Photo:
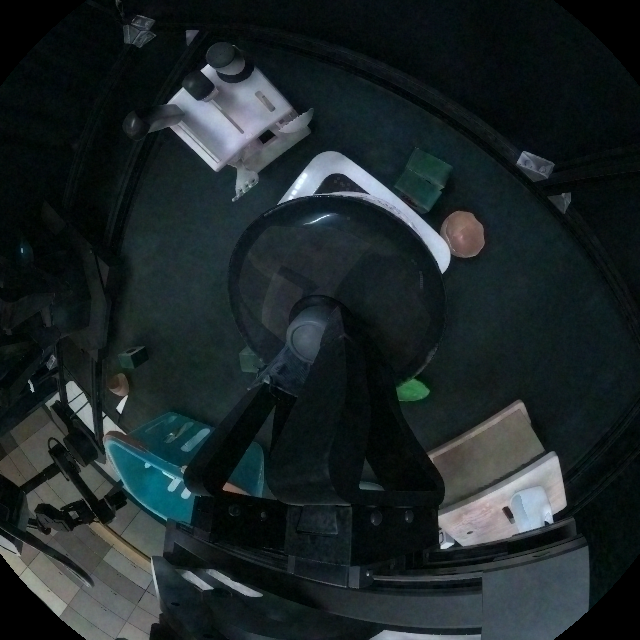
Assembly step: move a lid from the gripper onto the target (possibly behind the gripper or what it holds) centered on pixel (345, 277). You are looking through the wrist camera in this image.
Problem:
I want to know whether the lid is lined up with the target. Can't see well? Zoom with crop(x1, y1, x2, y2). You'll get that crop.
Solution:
crop(210, 140, 530, 460)
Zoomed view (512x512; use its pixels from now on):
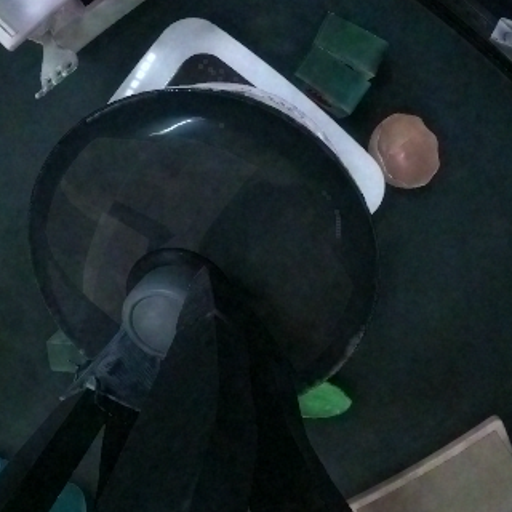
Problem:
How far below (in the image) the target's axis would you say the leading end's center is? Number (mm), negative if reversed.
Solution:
+8.8
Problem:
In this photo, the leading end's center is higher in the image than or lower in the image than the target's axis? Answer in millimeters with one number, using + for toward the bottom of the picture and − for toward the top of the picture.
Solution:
+8.8
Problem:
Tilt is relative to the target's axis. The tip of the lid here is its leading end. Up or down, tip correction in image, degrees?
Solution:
Down 13.9°
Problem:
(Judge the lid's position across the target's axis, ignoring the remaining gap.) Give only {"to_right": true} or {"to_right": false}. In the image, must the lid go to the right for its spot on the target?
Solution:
{"to_right": true}
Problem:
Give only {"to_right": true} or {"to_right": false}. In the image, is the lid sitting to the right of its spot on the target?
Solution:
{"to_right": false}
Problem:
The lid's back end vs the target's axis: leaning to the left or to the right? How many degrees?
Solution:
left, 6.0 degrees
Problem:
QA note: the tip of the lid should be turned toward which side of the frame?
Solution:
Left
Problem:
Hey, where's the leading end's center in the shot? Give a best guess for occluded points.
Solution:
(192,272)
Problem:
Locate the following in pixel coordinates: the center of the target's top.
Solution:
(217,220)
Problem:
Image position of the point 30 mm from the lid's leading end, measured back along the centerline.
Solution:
(163,328)
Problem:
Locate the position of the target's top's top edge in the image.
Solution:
(219,81)
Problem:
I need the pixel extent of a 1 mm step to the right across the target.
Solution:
2.4
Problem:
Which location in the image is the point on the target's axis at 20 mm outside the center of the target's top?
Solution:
(212,229)
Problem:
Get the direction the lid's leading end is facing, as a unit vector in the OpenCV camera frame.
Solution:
[0.29, -0.52, 0.80]
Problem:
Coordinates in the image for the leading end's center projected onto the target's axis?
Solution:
(202,245)
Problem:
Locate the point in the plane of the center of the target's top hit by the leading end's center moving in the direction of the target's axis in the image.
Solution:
(210,240)
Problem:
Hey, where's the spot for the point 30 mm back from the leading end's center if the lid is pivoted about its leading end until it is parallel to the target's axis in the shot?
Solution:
(174,305)
